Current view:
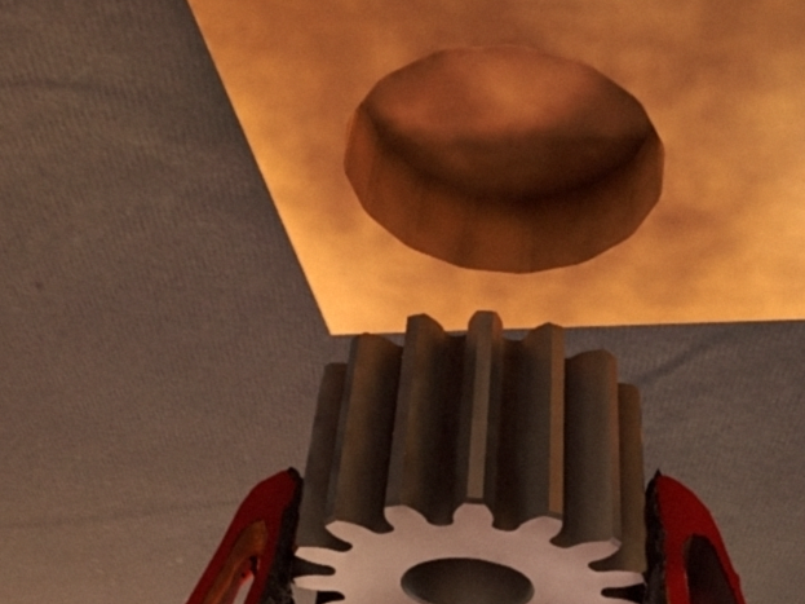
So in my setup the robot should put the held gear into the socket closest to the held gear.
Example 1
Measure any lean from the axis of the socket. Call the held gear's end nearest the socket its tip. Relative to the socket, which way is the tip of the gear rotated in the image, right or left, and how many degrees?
Left, 2 degrees
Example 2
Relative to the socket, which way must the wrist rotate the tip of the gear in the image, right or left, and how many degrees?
Right, 2 degrees
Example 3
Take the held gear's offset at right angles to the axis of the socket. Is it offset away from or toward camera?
Away
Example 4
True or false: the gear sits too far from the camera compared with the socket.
True
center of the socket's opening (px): (502, 170)
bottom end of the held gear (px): (479, 405)
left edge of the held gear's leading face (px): (318, 392)
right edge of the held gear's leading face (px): (640, 418)
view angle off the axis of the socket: 46°
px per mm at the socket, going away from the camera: 5.1
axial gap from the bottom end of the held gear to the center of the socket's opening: 28 mm
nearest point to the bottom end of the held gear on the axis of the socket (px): (486, 334)
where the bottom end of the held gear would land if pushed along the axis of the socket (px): (494, 246)
